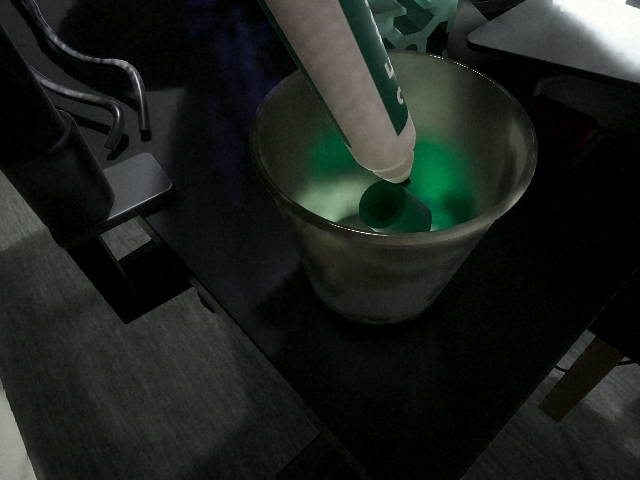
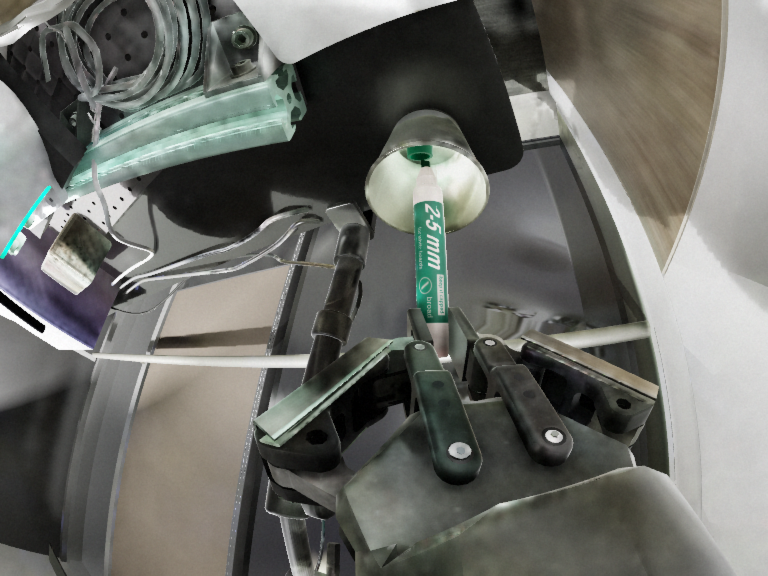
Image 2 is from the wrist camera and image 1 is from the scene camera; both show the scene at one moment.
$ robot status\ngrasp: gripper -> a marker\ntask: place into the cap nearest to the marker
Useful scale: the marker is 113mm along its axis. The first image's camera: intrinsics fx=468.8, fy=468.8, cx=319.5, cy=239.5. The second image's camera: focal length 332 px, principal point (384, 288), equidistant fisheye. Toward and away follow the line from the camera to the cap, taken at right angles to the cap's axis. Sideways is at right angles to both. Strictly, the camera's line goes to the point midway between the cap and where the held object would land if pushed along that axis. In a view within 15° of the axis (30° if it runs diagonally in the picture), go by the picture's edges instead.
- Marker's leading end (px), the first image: (402, 182)
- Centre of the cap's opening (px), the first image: (381, 203)
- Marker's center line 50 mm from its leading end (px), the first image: (343, 62)
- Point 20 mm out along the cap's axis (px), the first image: (350, 178)
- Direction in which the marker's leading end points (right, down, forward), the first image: [0.39, 0.39, 0.84]
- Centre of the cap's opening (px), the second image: (420, 156)
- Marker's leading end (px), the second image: (424, 160)
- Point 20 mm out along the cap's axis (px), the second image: (421, 186)
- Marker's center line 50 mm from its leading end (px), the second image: (428, 239)
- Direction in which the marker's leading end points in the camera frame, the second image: [-0.01, -0.99, 0.16]
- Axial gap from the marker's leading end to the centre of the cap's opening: 6.1 mm
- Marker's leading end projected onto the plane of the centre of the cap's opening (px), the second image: (423, 150)
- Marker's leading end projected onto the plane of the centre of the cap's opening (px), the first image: (410, 190)
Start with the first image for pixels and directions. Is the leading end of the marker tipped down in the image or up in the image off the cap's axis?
Down
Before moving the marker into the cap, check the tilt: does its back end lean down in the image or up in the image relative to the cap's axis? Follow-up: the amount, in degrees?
Up, 10 degrees
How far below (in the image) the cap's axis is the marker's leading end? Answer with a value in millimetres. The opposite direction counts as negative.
-8.8
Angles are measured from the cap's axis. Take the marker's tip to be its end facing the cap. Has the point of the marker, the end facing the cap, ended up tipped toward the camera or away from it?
Away from it
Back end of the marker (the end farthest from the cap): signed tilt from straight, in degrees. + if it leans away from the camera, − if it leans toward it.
-3°
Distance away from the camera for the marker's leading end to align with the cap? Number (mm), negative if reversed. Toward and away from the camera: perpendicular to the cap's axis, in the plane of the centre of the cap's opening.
4.6
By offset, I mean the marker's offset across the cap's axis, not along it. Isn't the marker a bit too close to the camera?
Yes
